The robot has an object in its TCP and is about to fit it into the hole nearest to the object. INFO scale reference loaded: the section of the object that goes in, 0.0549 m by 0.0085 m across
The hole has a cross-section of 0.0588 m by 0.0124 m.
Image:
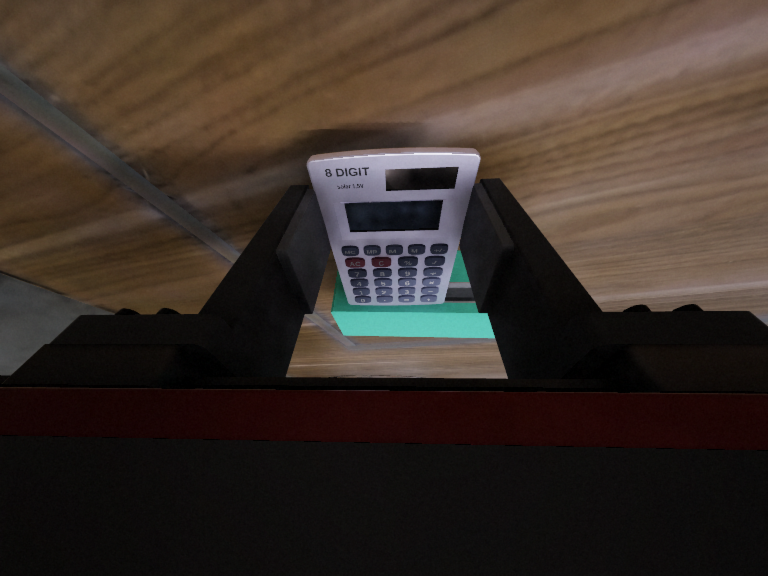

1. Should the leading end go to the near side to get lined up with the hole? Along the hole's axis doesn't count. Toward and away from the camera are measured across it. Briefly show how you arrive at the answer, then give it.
Leading end at (395,301), hole at (439,291)
Gap along the axis ≈ 2.0 mm
Pushed straight in, it lands at (395,302)
Its miss has a component of 15.8 px to the near side
Scale that way ≈ 1.46 px/mm
Offset = 15.8 / 1.46 = 10.8 mm
=> no
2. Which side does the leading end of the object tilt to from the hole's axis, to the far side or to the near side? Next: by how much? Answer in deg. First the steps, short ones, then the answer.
If it were straight, the object would be seen about 28° from end-on
It's seen about 33° from end-on
Its tail end leans 33 - 28 = 5° to the far side, so its leading end points to the near side
=> near side, 5°
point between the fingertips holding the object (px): (393,219)
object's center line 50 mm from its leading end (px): (394,237)
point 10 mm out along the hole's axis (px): (441,283)
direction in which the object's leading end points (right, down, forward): [0.05, 0.59, 0.81]
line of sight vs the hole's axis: 31°
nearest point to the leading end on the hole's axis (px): (440,290)
